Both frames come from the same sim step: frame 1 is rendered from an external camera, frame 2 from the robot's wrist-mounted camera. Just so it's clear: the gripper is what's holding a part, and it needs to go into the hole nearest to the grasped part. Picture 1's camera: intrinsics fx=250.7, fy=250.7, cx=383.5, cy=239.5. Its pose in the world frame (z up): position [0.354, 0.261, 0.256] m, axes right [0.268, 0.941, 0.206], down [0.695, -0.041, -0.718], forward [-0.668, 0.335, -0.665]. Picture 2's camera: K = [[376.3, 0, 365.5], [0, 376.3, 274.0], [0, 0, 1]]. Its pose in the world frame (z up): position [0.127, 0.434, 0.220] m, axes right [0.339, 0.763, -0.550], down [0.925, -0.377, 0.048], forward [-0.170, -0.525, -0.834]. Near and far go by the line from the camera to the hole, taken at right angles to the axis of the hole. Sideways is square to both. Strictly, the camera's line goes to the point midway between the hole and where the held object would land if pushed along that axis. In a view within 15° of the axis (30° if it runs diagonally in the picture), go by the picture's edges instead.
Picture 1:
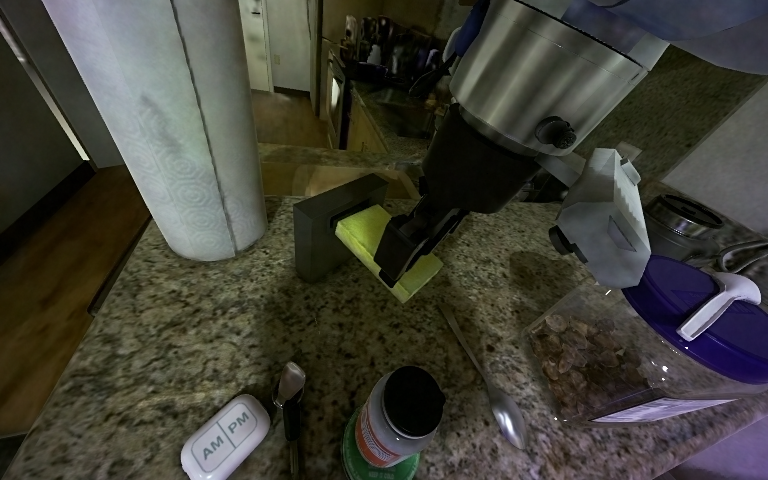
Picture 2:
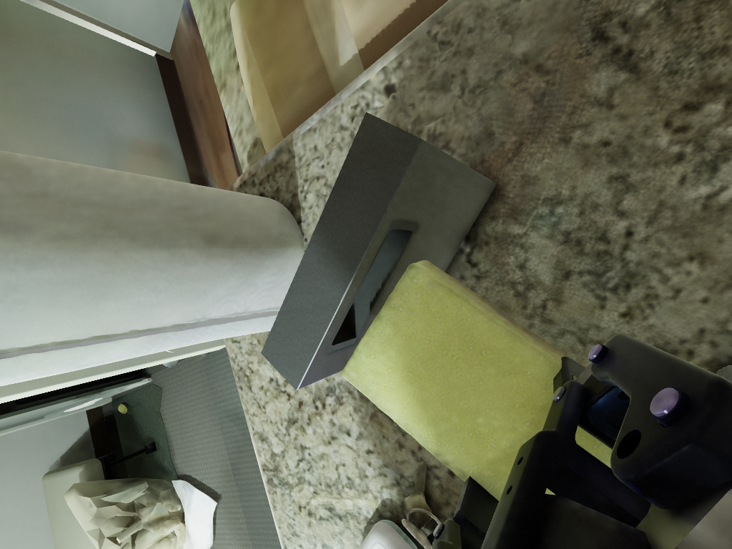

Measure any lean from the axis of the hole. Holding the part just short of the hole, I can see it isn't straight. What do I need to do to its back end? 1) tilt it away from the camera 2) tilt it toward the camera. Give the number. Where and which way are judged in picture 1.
2
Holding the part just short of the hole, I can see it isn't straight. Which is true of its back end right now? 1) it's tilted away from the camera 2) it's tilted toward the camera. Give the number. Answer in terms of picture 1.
1
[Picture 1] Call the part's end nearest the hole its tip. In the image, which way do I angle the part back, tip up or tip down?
Tip down
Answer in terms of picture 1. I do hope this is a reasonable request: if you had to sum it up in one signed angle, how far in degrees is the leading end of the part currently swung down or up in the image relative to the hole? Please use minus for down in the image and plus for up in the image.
+7.7°
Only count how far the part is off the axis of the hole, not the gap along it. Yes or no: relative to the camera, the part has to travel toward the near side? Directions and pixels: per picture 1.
No
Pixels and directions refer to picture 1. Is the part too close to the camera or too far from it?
Too close
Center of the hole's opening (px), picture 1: (350, 214)
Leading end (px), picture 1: (356, 217)
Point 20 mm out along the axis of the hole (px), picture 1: (361, 222)
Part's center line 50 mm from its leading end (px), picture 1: (384, 244)
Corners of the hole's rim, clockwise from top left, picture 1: (330, 217), (369, 198), (367, 211), (329, 232)
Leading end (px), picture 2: (380, 316)
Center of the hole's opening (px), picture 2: (371, 289)
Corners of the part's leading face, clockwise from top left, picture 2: (406, 262), (422, 257), (358, 360), (338, 374)
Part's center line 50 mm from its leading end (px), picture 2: (465, 383)
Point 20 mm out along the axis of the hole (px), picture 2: (400, 311)
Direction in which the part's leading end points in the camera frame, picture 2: [-0.77, -0.57, 0.30]
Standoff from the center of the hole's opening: 15 mm
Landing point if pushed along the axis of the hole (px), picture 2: (358, 299)
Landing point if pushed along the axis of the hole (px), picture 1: (348, 211)
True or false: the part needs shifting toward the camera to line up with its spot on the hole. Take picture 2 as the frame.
False
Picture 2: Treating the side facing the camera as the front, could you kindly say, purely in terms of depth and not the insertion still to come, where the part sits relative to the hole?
In front of it
